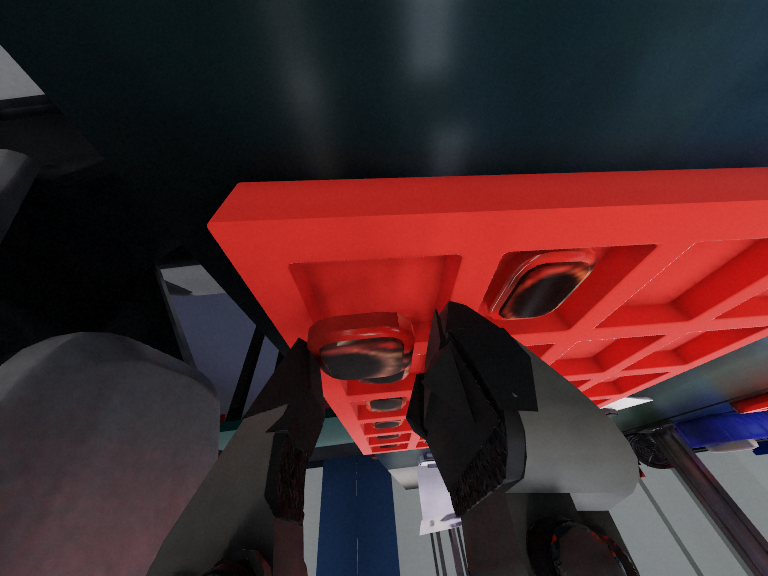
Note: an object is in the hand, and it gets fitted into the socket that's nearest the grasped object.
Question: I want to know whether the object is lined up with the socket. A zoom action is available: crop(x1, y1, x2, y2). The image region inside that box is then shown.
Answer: crop(130, 0, 530, 400)
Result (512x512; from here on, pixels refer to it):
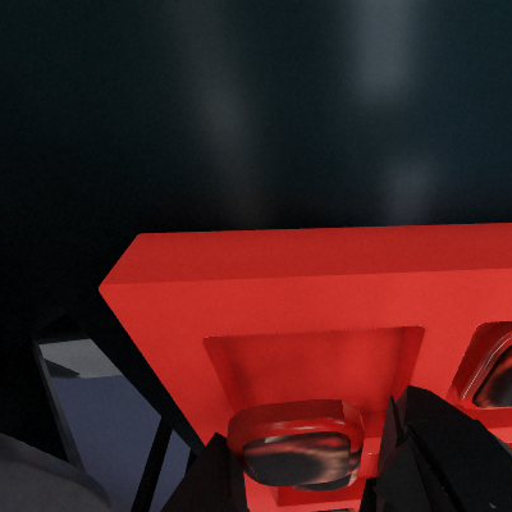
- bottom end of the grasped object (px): [299, 431]
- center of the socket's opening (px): [320, 399]
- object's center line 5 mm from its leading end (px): [300, 448]
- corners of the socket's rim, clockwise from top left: [200, 338], [430, 321], [394, 436], [249, 449]
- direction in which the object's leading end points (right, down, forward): [-0.10, -0.79, 0.61]
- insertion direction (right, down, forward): [-0.09, -0.74, 0.67]
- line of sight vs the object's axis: 64°
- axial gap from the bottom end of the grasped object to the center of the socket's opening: 8.6 mm
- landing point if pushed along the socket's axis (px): [298, 406]
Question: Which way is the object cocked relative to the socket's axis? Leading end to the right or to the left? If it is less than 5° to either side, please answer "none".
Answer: none
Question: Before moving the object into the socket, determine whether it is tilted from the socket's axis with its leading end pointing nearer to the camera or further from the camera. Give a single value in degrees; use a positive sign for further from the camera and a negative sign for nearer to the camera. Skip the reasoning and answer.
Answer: -4
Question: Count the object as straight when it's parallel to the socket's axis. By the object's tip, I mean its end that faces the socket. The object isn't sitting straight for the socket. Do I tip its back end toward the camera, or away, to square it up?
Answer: Toward
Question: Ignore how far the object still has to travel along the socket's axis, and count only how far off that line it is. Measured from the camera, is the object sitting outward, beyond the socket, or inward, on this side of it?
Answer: Outward
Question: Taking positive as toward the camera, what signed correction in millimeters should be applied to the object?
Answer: +2.5 mm
